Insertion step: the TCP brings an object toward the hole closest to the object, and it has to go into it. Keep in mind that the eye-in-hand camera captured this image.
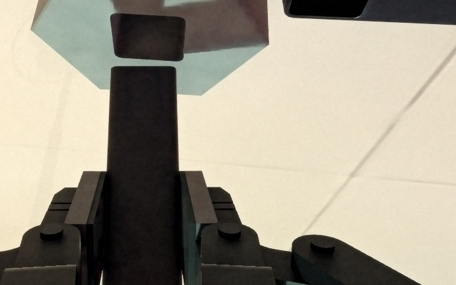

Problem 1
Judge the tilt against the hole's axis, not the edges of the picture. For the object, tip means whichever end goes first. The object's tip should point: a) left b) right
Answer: b

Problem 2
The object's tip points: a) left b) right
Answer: a

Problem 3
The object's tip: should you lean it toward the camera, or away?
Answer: away

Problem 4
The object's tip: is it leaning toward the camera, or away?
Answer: toward

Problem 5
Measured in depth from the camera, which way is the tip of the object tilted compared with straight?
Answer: Toward the camera
